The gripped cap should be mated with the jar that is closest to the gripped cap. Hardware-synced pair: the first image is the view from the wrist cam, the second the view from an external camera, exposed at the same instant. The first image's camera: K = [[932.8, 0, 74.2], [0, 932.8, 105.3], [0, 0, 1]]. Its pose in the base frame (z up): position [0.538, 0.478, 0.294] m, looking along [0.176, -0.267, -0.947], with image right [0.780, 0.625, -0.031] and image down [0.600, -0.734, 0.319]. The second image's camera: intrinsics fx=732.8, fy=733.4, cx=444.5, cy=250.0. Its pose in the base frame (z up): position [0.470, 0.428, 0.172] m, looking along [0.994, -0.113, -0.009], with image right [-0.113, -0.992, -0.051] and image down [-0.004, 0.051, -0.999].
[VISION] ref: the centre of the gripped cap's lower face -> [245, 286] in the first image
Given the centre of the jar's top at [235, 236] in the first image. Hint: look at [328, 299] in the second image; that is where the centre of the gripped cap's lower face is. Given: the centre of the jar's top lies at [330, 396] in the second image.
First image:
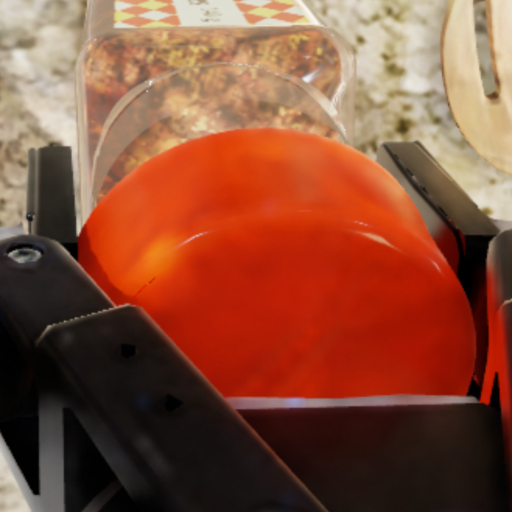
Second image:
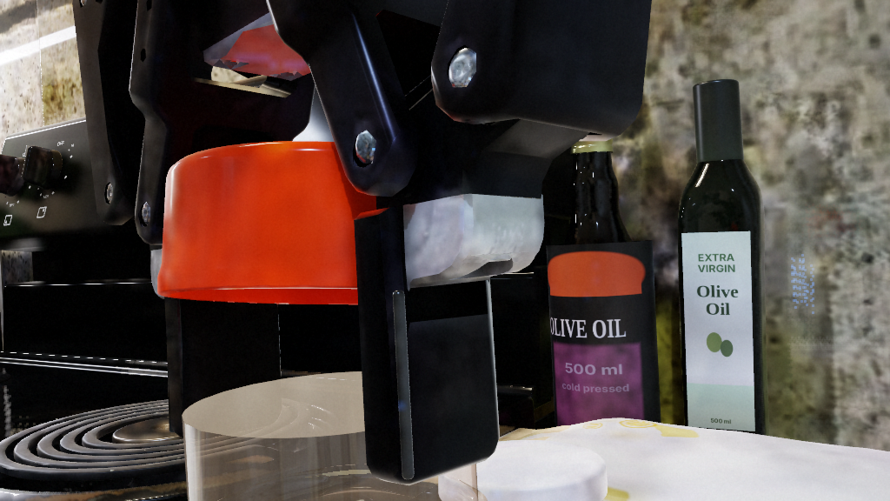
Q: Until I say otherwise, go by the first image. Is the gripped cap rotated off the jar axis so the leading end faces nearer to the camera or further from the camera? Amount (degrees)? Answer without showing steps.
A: Nearer, 7°
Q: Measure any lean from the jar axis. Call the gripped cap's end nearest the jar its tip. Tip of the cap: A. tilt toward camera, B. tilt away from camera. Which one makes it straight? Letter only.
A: B
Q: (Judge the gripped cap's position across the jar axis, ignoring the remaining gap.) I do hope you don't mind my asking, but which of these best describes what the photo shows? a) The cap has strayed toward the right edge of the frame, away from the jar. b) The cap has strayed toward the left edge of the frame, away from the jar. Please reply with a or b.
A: b
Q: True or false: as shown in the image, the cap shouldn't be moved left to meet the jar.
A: True
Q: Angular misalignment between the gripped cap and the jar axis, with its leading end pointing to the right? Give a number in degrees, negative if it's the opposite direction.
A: -1
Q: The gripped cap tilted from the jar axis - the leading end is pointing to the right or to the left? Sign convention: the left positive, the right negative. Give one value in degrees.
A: +1
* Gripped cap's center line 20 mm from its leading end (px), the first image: [273, 374]
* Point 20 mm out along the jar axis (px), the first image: [252, 294]
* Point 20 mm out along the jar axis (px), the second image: [325, 285]
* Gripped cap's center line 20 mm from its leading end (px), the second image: [329, 189]
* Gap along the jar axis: 17.6 mm
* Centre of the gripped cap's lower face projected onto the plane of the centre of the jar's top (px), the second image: [333, 397]
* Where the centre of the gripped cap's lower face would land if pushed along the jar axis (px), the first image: [231, 236]
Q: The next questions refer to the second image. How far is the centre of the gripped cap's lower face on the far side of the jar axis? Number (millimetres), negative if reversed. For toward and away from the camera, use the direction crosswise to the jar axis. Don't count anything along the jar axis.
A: -0.6
